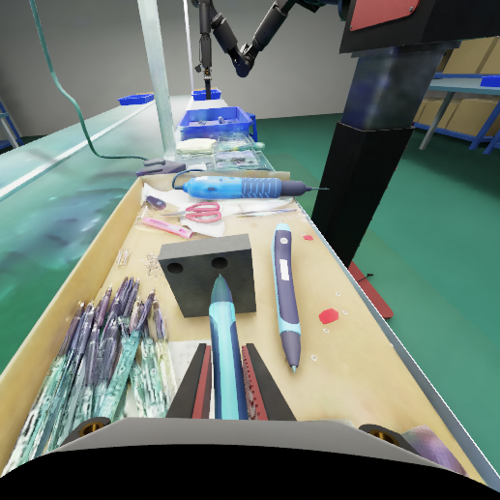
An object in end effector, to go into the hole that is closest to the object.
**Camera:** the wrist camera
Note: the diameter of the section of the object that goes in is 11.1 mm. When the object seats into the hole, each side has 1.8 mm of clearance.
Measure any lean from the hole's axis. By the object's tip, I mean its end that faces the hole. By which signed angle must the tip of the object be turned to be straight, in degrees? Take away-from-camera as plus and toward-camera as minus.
+4°
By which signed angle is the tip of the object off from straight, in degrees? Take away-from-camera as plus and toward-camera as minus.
-4°
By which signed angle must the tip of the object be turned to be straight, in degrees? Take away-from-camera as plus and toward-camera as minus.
+4°
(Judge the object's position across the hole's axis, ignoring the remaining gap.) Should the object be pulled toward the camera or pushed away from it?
pulled
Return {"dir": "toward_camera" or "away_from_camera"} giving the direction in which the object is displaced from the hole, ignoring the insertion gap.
{"dir": "away_from_camera"}
